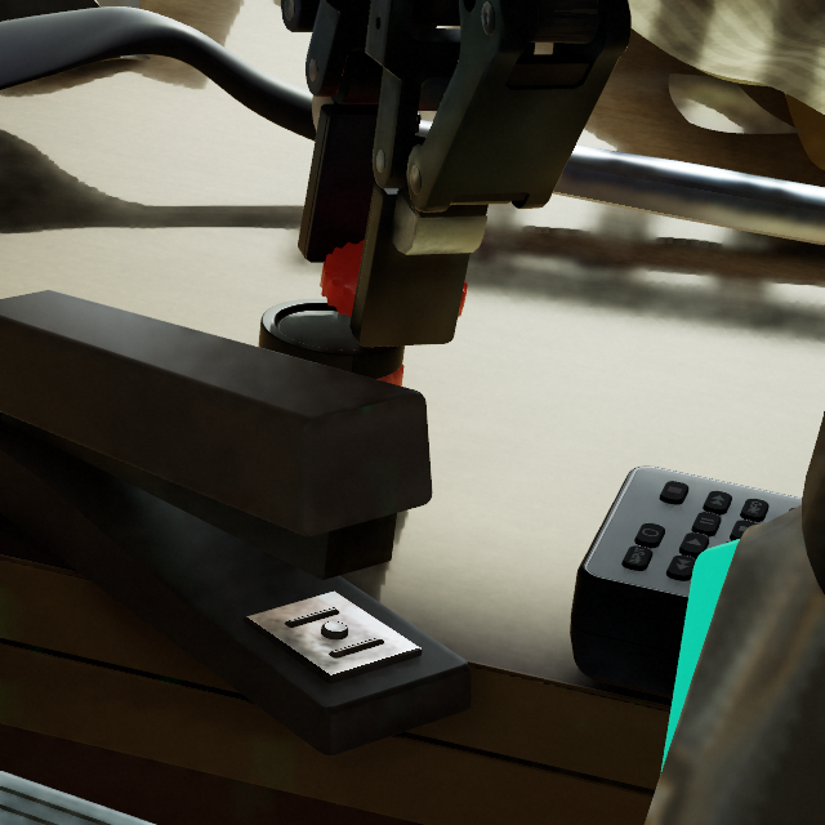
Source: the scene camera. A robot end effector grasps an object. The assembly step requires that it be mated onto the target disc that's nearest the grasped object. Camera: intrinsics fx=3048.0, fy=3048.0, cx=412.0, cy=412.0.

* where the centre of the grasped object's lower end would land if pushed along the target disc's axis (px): [388, 322]
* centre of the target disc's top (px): [333, 325]
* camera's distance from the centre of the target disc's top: 66.7 cm
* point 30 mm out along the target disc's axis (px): [347, 197]
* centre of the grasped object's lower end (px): [391, 298]

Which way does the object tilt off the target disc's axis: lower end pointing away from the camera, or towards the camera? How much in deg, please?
away, 6°

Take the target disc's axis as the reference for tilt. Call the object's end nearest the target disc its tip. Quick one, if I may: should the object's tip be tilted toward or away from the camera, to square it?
Toward

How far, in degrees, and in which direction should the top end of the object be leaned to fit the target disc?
3° to the left
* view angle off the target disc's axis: 68°
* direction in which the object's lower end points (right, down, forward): [-0.15, 0.85, 0.50]
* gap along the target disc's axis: 5.7 mm

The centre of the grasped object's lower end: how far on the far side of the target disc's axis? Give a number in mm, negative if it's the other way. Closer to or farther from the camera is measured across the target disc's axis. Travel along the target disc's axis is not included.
5.5

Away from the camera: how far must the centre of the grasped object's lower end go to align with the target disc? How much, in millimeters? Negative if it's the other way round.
-5.5
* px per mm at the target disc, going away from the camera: 1.7
